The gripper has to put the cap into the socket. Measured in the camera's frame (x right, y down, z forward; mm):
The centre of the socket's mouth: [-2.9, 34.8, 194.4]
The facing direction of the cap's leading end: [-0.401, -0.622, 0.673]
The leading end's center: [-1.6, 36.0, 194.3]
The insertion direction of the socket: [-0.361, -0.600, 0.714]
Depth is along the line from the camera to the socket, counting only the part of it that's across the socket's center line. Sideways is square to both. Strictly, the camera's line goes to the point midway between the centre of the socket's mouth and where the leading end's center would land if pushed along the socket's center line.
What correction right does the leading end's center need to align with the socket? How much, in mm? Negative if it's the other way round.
-0.6
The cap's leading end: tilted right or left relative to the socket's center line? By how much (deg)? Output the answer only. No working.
Left, 1.7°
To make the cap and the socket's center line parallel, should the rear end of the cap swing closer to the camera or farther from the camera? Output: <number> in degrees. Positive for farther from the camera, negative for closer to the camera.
-3.1
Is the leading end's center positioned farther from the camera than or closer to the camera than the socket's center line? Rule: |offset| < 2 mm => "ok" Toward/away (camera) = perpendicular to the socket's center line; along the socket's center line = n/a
ok
